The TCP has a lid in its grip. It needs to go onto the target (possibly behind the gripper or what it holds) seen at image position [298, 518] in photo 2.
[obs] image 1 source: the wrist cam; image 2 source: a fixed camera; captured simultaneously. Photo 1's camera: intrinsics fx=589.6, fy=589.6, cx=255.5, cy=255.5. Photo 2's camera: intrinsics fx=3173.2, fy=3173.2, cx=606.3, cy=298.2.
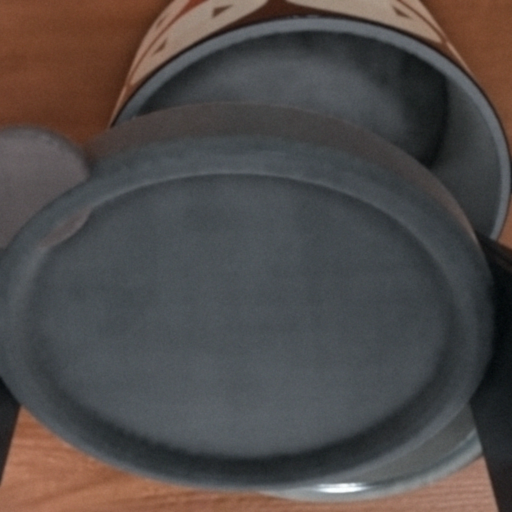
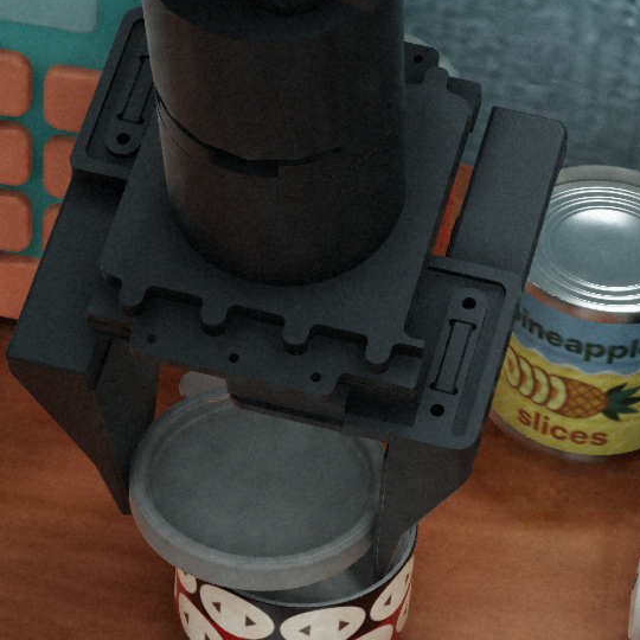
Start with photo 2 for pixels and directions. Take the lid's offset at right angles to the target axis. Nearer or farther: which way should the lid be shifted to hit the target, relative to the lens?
Farther
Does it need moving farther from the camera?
Yes.
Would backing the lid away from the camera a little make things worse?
No
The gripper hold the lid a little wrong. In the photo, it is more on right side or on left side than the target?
Left side
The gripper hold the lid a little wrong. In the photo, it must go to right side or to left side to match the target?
Right side
